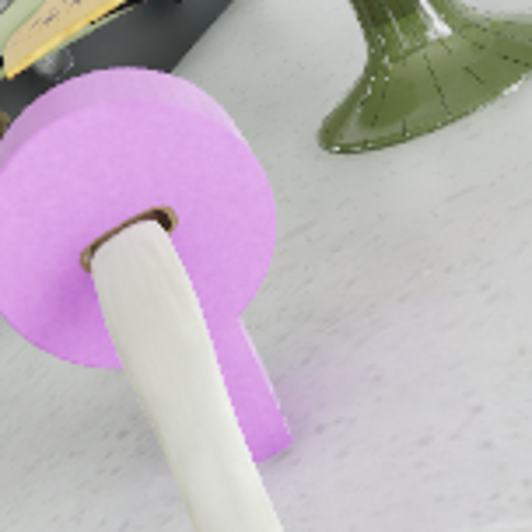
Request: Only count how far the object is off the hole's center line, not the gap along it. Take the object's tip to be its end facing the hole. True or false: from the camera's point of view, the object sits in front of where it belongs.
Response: True
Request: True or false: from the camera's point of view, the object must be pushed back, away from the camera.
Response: True
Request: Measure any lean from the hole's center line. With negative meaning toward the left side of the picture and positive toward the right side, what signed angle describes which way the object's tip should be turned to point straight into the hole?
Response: +5°
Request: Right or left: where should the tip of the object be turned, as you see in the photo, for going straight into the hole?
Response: right
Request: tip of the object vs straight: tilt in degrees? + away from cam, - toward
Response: -14°
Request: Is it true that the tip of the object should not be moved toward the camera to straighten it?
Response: Yes
